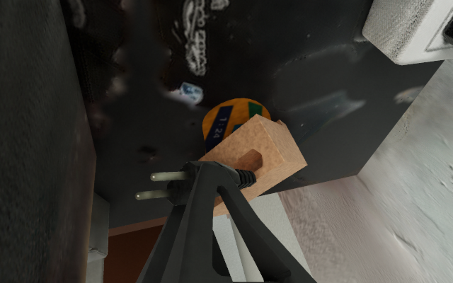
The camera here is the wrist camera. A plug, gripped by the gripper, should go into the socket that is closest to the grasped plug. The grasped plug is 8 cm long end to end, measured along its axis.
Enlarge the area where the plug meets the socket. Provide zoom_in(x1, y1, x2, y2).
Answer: zoom_in(170, 110, 340, 280)
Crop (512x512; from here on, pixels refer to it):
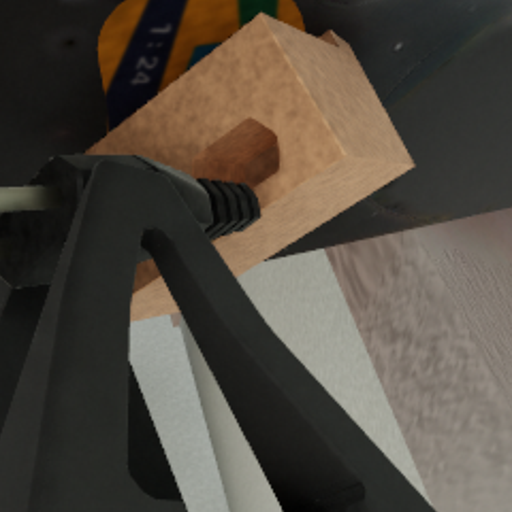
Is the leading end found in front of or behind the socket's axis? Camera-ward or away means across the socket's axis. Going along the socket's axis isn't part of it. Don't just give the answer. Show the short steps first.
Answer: Leading end at [243, 207], socket at [234, 164]
Gap along the axis ≈ 1.6 mm
Pushed straight in, it lands at [246, 207]
Its miss has a component of 14.2 px toward the viewer
Scale that way ≈ 3.71 px/mm
Offset = 14.2 / 3.71 = 3.8 mm
So: In front
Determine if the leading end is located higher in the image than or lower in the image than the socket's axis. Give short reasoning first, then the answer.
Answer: Leading end at [243, 207], socket at [234, 164]
Gap along the axis ≈ 1.6 mm
Pushed straight in, it lands at [246, 207]
Its miss has a component of 42.2 px toward the bottom of the picture
Scale that way ≈ 4.22 px/mm
Offset = 42.2 / 4.22 = 10.0 mm
So: Lower
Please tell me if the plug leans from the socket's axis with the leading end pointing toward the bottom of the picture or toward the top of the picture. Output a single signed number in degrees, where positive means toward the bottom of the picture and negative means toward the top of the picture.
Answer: -4
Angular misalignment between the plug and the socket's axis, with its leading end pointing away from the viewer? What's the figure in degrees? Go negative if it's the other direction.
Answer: -12
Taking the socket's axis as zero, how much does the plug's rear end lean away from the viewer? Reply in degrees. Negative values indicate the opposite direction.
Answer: 12
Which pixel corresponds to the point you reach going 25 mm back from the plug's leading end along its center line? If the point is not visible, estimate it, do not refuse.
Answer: [165, 213]
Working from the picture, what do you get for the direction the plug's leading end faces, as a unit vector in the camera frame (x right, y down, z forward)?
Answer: [0.72, 0.05, 0.69]
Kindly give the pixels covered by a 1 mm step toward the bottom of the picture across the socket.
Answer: 4.2
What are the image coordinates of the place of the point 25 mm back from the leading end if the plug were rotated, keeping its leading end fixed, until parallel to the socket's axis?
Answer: [185, 207]
